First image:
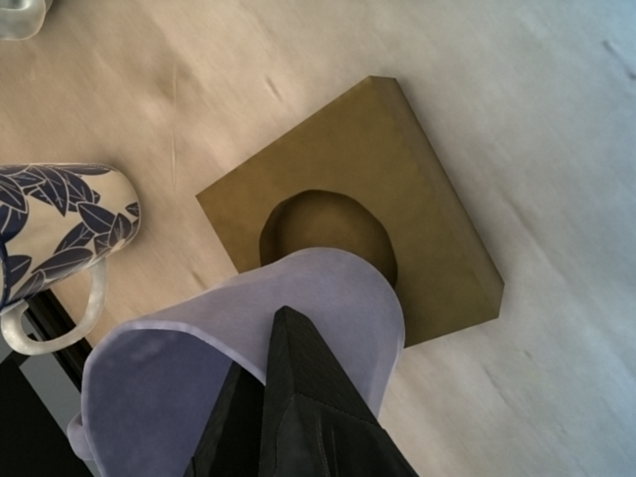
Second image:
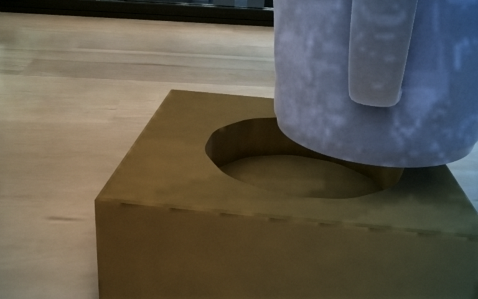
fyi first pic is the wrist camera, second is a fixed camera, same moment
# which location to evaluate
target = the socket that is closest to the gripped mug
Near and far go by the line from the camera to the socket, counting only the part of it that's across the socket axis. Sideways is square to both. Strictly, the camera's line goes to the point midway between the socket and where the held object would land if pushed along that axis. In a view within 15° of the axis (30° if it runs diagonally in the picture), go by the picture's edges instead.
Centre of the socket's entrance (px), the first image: [323, 263]
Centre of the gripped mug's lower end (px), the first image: [332, 317]
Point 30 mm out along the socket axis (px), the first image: [295, 286]
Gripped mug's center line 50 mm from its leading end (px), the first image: [279, 371]
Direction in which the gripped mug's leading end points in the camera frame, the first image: [0.43, -0.25, 0.87]
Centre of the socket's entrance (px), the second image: [303, 151]
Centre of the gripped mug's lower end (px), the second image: [372, 126]
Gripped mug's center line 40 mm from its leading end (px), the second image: [389, 12]
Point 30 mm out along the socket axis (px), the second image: [313, 72]
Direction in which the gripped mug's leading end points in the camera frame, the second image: [-0.04, 0.92, 0.40]
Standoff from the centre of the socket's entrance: 12.8 mm
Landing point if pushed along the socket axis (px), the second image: [366, 159]
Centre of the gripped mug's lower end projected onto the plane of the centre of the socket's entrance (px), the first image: [342, 306]

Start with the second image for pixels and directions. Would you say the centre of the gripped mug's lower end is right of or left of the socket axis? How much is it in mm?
Right, 23.1 mm

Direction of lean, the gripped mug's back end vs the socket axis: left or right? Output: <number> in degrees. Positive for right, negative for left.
-1
